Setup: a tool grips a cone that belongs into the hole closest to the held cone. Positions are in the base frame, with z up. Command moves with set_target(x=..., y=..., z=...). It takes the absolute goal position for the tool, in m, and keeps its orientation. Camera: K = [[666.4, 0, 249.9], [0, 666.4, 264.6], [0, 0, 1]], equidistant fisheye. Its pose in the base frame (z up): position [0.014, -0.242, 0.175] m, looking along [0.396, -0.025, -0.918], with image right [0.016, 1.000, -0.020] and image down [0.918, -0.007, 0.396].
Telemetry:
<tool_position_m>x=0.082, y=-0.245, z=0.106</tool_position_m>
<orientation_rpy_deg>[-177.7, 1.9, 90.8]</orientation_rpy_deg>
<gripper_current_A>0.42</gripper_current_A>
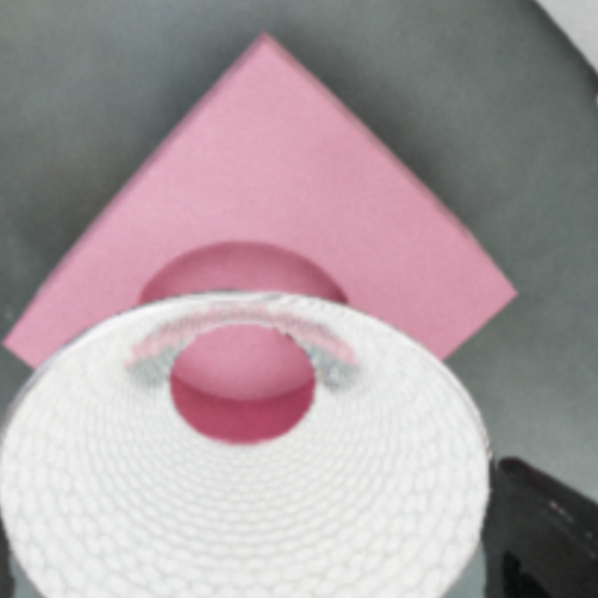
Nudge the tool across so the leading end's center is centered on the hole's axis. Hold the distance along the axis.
set_target(x=0.089, y=-0.246, z=0.106)
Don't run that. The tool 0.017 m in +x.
set_target(x=0.099, y=-0.245, z=0.106)
